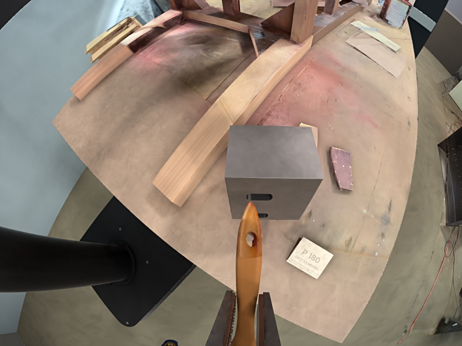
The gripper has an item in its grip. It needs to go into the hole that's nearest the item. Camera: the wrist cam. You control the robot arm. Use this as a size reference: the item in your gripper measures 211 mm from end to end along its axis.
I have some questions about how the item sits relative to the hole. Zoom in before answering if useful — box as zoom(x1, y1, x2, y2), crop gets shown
zoom(200, 150, 330, 280)
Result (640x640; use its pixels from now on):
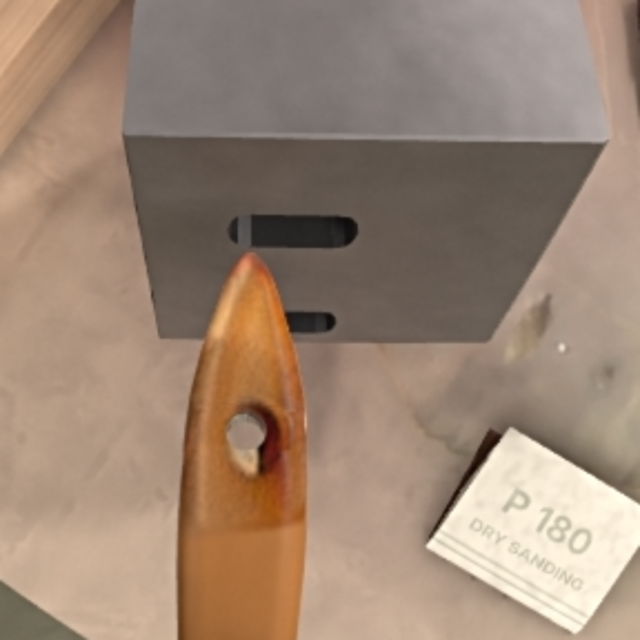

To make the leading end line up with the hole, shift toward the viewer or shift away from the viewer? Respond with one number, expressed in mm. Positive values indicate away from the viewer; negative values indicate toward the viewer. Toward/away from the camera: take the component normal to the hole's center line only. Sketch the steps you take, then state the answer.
Leading end at (250, 254), hole at (293, 232)
Gap along the axis ≈ 7.9 mm
Pushed straight in, it lands at (251, 214)
Its miss has a component of 17.0 px toward the viewer
Scale that way ≈ 2.58 px/mm
Offset = 17.0 / 2.58 = 6.6 mm
So: 6.6

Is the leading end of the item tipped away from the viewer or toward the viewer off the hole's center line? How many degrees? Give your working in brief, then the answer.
Leading end at (250, 254)
50 mm back along its center line: (241, 544)
If it were straight, that would be at (240, 541)
The difference has a component of 4.5 px away from the viewer
At about 1.02 px/mm, that's 4.5 / 1.02 = 4.4 mm
Its back end leans asin(4.4 / 50) = 5° that way, so its leading end points toward the viewer
So: 5 deg toward

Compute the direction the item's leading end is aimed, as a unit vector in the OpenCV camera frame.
[0.06, -0.87, 0.49]

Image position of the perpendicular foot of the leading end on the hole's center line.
(293, 271)
